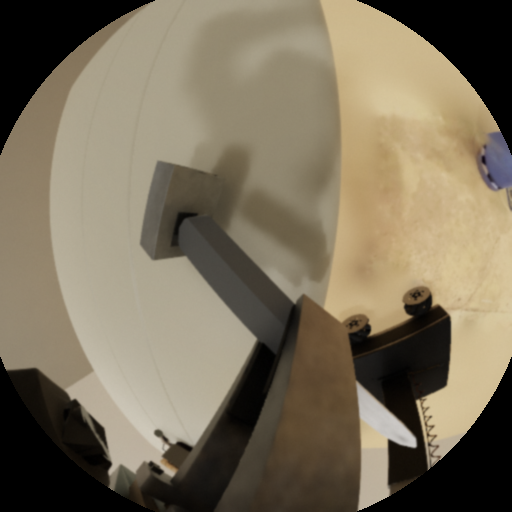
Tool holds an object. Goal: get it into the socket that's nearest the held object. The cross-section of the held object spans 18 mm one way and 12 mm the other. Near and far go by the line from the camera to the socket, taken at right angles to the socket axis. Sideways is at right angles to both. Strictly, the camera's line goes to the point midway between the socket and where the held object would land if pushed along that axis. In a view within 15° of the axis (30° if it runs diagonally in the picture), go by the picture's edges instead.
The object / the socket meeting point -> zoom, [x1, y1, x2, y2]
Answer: [150, 160, 310, 320]
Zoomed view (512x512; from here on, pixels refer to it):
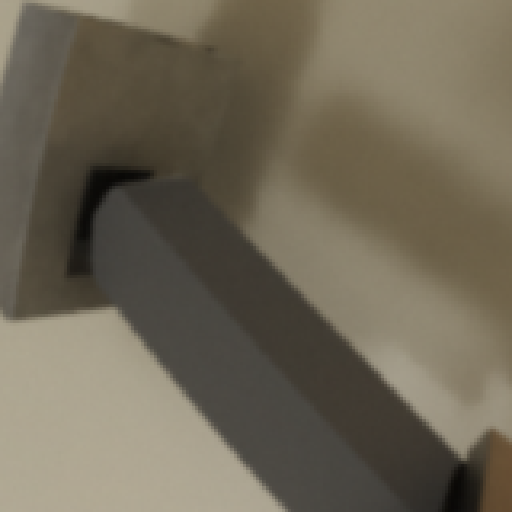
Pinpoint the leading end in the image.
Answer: (125, 211)
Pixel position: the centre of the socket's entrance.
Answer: (109, 223)
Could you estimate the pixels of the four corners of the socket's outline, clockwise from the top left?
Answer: (90, 166), (153, 170), (126, 272), (65, 277)
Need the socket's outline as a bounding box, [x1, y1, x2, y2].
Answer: [65, 166, 153, 277]
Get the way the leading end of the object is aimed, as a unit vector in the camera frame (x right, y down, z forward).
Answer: [-0.68, -0.67, 0.30]
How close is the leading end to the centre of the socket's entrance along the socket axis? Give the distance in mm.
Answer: 4 mm
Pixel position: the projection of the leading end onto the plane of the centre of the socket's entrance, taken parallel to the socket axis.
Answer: (110, 201)
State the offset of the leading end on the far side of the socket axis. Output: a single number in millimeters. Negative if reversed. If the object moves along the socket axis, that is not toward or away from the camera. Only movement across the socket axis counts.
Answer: -2
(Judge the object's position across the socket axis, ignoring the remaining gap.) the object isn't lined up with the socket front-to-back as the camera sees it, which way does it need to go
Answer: back, away from the camera
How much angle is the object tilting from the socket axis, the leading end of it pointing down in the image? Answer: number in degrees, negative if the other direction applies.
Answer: -11.2
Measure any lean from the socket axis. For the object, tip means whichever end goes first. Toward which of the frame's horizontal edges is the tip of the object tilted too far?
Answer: Toward the top edge
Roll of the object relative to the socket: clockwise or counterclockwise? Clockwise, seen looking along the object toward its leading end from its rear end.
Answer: Counterclockwise
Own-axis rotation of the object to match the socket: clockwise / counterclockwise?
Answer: Clockwise
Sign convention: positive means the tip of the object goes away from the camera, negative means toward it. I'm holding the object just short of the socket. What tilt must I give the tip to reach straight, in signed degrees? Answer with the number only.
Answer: 9.5
